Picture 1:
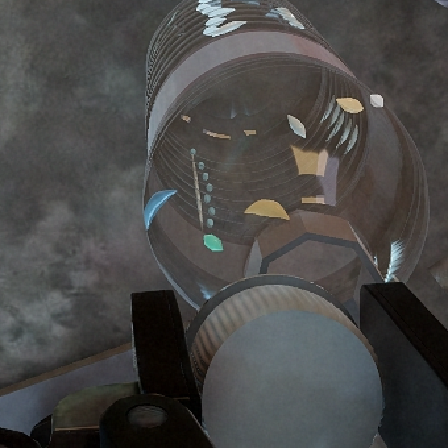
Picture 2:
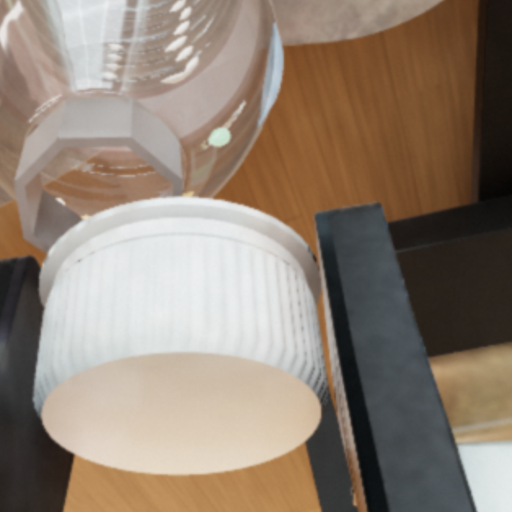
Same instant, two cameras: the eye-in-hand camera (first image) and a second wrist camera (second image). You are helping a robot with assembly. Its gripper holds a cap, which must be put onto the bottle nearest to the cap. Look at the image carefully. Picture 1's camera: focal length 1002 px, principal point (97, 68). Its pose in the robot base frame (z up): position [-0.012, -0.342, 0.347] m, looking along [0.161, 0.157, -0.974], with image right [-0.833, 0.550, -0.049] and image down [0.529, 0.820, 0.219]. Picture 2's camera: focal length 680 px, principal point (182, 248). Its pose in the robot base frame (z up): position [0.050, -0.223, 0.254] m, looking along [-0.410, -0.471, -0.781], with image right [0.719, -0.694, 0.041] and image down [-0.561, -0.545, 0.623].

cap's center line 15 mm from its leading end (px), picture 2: (181, 417)
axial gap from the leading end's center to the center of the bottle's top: 22.1 mm
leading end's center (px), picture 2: (180, 290)
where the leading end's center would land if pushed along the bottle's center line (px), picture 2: (174, 181)
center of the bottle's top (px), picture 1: (317, 294)
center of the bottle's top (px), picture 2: (100, 209)
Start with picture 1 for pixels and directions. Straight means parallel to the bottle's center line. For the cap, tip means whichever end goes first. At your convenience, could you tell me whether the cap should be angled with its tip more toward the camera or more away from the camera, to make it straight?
Toward
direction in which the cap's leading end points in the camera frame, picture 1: [-0.02, -0.01, 1.00]
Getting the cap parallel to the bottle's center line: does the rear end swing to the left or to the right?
left
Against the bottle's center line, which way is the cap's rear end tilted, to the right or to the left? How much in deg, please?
right, 7.4°
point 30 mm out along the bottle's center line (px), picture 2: (85, 375)
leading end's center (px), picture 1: (271, 367)
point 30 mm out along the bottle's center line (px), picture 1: (350, 380)
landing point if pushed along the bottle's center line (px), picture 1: (257, 305)
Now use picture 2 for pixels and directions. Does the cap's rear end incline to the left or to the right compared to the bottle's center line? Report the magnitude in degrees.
left, 1.0°
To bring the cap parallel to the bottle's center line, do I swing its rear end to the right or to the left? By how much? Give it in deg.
right, 1.0°
